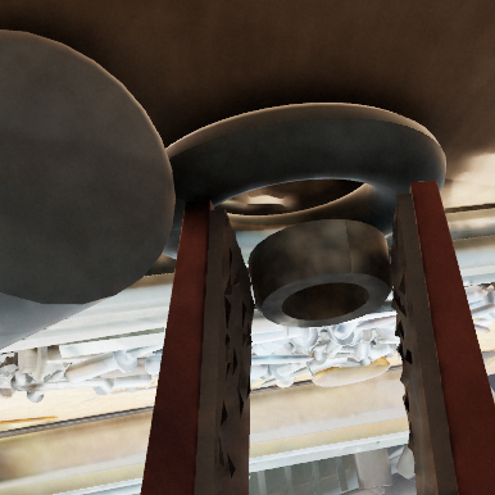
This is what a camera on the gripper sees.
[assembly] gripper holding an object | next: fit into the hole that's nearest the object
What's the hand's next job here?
Swing the object's rear end 11 degrees further from the camera, pivoting on its leading end. Move the object 3.0 mm to the left and 2.2 mm nearer to the camera. Then push it straight in.
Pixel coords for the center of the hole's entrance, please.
(293, 225)
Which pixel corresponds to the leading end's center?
(317, 256)
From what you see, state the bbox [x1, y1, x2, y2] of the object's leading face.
[247, 219, 386, 287]
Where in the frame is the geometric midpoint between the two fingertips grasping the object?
(316, 240)
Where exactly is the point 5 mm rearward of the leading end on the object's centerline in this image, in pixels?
(322, 283)
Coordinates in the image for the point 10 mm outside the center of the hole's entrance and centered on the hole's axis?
(303, 284)
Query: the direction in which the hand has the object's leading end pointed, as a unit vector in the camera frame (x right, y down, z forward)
[-0.13, -0.86, 0.50]
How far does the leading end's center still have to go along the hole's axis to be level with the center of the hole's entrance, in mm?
5.1 mm
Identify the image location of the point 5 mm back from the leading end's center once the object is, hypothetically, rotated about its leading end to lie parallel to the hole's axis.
(322, 285)
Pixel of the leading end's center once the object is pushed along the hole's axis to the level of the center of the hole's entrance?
(312, 227)
